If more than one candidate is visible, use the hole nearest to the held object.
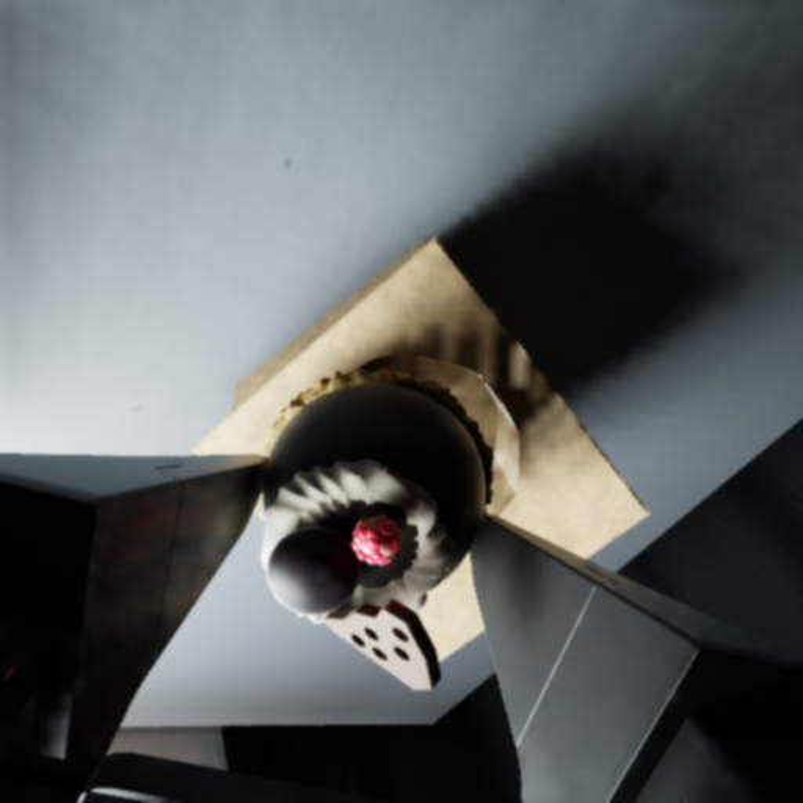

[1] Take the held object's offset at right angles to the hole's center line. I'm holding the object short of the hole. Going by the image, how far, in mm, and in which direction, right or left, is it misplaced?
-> 9.4 mm, left
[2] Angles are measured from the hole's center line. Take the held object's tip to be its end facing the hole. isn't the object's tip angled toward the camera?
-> yes
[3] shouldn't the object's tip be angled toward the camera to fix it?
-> no
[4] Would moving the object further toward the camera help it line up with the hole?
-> Yes
